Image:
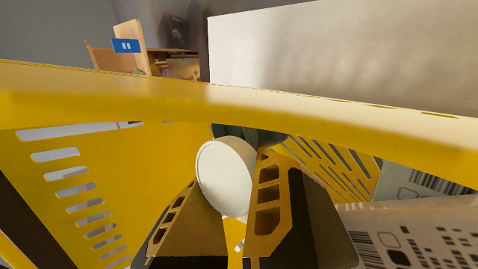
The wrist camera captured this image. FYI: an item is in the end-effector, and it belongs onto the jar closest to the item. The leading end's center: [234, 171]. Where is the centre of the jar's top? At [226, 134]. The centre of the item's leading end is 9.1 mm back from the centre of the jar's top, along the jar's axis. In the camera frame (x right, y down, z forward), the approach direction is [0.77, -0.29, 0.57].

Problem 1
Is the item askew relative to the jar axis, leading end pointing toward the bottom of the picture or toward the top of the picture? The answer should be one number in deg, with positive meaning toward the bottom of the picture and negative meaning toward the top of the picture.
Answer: 1
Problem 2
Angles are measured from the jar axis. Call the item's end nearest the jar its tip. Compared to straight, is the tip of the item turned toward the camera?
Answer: No
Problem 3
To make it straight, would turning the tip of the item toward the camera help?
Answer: Yes
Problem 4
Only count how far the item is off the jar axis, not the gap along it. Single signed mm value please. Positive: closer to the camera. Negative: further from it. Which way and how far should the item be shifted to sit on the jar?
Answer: -4.1
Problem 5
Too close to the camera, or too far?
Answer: Too close.
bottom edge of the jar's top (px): [238, 162]
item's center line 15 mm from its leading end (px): [220, 179]
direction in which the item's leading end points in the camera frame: [0.62, -0.18, 0.77]
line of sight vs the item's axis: 47°
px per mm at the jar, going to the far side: 0.6
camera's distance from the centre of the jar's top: 13.0 cm
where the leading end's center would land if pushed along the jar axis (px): [243, 166]
